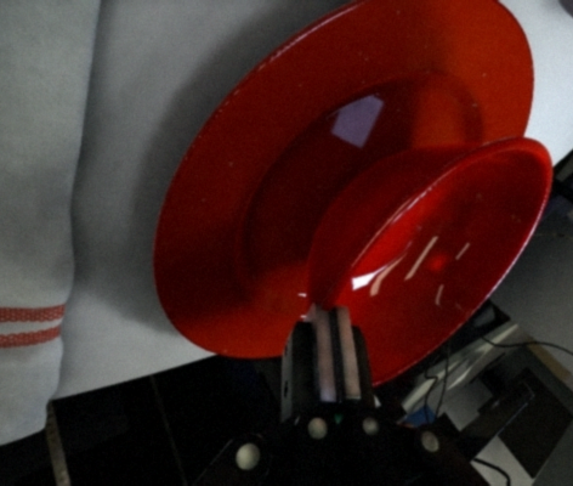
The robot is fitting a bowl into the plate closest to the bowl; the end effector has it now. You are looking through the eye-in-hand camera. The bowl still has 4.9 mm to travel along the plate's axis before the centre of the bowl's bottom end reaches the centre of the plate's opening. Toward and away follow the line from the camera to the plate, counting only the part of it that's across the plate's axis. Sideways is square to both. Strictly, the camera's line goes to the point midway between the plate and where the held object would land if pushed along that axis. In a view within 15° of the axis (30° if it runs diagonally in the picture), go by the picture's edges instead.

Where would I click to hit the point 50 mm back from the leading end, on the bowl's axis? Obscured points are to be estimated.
(438, 279)
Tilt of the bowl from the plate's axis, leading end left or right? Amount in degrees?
left, 4.1°
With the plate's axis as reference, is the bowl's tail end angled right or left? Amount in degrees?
right, 4.1°
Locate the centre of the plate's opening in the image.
(382, 228)
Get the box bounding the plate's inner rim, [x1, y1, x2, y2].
[168, 7, 524, 353]
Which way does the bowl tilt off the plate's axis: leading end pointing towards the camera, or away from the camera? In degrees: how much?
away, 3.7°
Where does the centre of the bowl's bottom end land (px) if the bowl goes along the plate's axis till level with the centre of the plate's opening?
(377, 221)
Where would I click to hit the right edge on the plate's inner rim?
(525, 95)
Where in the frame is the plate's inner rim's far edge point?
(426, 275)
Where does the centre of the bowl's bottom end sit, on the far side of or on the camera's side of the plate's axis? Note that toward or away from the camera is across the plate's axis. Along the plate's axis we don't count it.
camera's side
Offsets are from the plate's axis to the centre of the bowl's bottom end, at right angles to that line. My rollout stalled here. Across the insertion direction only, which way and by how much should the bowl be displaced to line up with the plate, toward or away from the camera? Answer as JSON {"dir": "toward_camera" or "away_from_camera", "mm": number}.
{"dir": "away_from_camera", "mm": 9.9}
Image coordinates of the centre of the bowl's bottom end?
(381, 226)
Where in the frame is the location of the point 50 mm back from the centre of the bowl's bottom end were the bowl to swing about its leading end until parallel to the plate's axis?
(435, 285)
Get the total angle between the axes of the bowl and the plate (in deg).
5.5°
